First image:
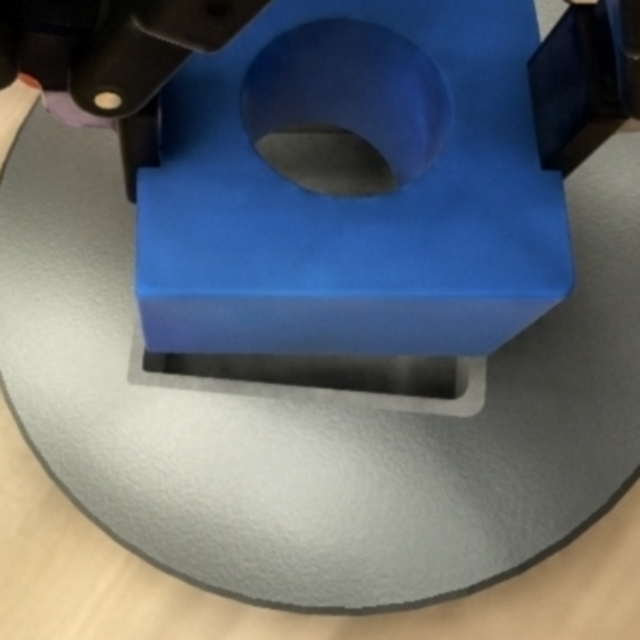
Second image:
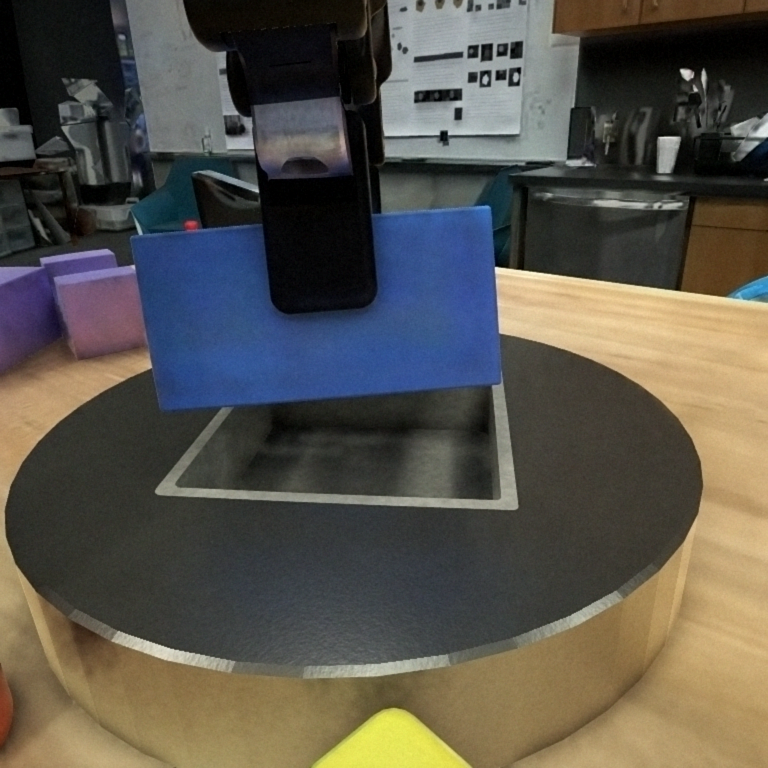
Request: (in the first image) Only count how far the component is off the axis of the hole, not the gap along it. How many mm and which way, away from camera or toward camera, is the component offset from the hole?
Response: 3 mm away from the camera.
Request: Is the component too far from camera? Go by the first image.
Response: Yes
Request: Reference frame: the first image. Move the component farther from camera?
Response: No
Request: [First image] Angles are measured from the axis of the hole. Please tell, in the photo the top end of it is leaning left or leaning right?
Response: right
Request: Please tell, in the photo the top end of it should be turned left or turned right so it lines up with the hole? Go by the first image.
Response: left
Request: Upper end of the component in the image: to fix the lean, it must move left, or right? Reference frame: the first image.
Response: left
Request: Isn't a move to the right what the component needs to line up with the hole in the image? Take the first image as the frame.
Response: No
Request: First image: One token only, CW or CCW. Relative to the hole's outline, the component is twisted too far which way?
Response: CCW
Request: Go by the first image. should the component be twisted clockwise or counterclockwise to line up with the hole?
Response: clockwise
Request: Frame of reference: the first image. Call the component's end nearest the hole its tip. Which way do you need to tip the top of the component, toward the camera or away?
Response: toward
